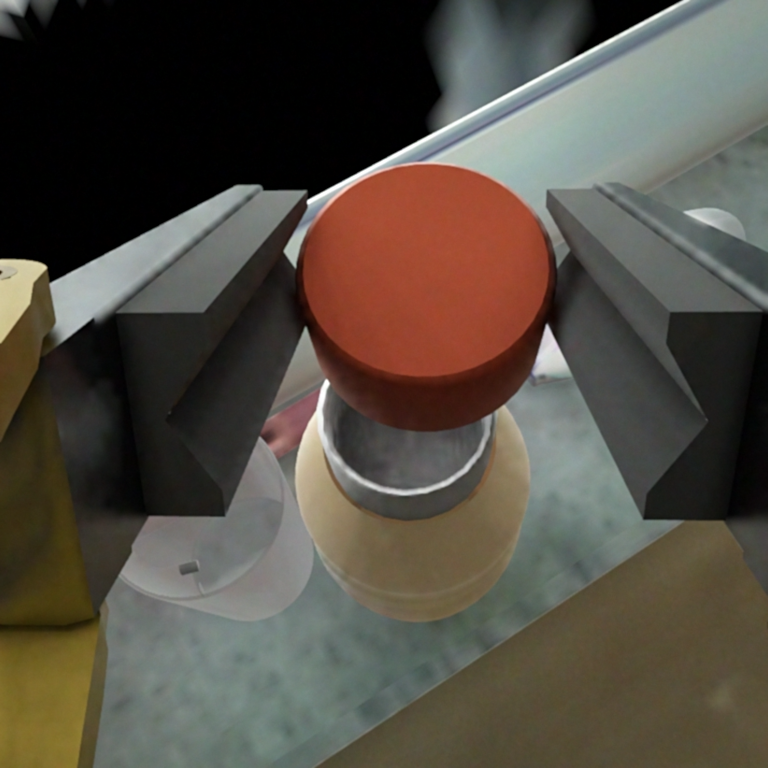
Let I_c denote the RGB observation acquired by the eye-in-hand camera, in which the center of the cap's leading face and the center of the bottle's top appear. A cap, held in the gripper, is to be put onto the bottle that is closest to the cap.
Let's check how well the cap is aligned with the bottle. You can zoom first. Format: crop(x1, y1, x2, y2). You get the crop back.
crop(200, 160, 660, 620)
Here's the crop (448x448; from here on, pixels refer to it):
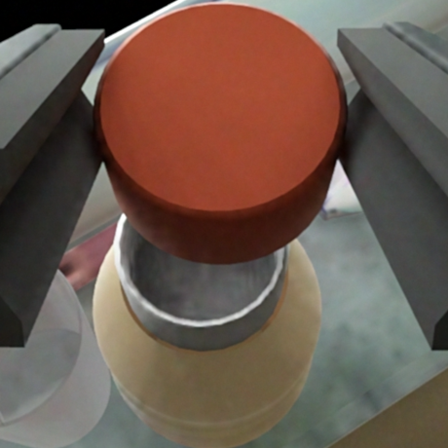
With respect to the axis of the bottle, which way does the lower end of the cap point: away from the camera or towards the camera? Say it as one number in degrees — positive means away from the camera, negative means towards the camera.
0
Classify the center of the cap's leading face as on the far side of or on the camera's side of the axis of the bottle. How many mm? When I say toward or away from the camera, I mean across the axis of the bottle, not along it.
7 mm to the far side
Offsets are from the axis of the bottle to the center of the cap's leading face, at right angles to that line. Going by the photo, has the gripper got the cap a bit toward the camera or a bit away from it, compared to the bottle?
A bit away from the camera, 7 mm.
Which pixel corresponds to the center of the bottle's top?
[201, 244]
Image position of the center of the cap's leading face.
[220, 159]
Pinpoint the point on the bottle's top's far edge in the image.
[198, 165]
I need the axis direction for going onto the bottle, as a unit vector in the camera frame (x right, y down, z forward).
[0.05, 0.38, 0.92]
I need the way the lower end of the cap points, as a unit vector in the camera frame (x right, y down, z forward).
[0.06, 0.38, 0.92]
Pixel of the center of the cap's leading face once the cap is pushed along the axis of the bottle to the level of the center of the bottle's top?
[220, 210]
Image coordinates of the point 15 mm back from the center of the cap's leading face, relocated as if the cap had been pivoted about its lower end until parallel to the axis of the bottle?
[220, 117]
